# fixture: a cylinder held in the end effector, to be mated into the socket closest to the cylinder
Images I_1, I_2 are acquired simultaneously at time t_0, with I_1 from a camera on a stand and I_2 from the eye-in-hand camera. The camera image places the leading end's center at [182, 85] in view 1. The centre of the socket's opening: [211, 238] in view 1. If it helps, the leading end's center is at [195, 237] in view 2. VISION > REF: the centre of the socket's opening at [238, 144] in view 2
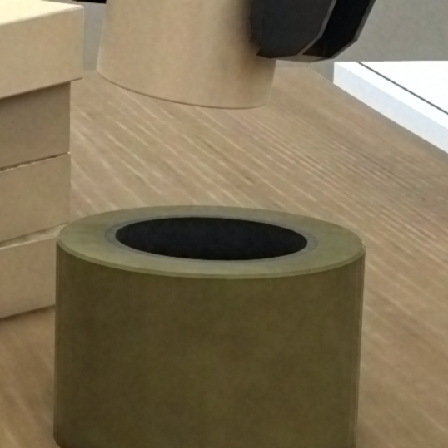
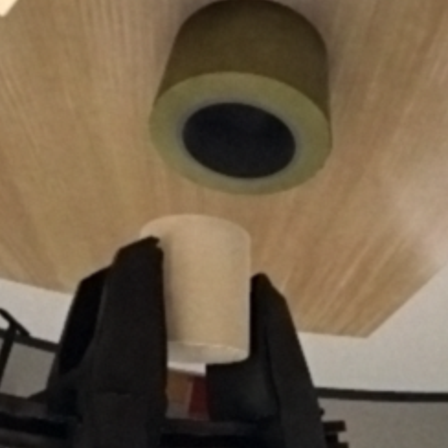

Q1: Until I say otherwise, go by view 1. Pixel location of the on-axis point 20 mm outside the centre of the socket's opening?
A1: [214, 121]

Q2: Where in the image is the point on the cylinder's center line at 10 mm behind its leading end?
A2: [192, 25]

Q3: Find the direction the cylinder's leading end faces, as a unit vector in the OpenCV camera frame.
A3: [-0.17, 0.93, 0.31]

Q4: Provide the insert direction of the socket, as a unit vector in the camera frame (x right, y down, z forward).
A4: [-0.04, 0.96, 0.28]

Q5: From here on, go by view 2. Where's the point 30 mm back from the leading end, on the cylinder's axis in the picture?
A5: [189, 351]

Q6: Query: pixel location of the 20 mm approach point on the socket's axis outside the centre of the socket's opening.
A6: [229, 203]

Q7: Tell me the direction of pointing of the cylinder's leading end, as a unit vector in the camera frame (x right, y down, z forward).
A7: [0.05, -0.83, 0.55]

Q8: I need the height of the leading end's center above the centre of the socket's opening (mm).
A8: 27.5 mm

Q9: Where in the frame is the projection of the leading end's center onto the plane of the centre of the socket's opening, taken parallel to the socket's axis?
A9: [211, 155]

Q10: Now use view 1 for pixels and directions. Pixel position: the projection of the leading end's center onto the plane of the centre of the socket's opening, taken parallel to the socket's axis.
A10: [178, 248]

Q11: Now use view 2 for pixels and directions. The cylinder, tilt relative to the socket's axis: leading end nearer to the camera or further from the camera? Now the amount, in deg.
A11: nearer, 4 deg

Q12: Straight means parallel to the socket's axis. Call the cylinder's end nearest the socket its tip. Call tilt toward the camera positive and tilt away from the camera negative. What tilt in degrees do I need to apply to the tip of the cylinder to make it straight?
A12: -4°

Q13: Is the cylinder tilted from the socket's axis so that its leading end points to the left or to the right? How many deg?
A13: left, 7 deg

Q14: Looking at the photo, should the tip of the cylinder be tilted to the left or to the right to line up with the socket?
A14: To the right.

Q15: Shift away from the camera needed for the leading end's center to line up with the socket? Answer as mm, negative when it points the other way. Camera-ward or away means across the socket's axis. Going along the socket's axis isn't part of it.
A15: -7.4

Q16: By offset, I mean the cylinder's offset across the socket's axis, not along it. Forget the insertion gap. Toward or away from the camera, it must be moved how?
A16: Toward the camera

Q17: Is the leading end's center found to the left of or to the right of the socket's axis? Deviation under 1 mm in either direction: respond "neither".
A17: left
